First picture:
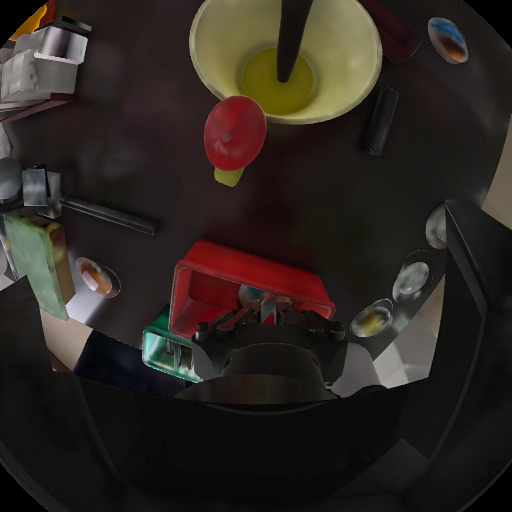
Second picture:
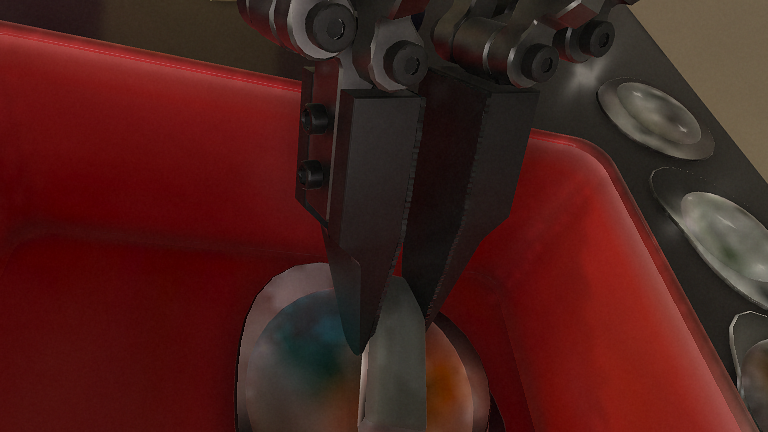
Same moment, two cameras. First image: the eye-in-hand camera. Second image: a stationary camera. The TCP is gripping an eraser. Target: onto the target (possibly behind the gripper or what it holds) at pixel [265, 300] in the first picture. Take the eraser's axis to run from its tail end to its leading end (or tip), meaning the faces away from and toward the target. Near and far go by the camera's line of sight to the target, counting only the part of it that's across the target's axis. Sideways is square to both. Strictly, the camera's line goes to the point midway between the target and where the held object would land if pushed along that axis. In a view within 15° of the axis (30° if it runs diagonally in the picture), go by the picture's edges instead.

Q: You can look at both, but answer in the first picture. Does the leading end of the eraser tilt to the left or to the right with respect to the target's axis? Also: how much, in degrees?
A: 1 degree right
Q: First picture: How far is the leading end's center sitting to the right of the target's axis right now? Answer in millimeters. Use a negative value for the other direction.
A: 0
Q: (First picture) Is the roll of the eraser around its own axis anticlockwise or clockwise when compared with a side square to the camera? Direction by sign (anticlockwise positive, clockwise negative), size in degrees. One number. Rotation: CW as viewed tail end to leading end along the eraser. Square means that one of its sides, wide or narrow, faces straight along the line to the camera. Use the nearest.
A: -27
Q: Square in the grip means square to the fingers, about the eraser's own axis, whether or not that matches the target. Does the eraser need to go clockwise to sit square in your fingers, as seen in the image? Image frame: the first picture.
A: No
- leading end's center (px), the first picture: (265, 305)
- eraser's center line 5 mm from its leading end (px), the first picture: (265, 308)
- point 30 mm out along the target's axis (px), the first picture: (265, 319)
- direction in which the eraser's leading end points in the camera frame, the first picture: [0.05, -0.51, 0.86]
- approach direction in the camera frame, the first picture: [0.04, -0.49, 0.87]
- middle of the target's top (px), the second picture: (375, 378)
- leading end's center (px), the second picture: (387, 361)
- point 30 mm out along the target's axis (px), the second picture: (421, 310)
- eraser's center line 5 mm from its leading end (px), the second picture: (394, 351)
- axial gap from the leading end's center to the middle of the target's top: 9 mm
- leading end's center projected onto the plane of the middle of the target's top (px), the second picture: (375, 379)
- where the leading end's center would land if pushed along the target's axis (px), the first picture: (265, 300)
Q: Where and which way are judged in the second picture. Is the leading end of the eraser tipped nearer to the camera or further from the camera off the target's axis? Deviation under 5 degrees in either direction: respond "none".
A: none
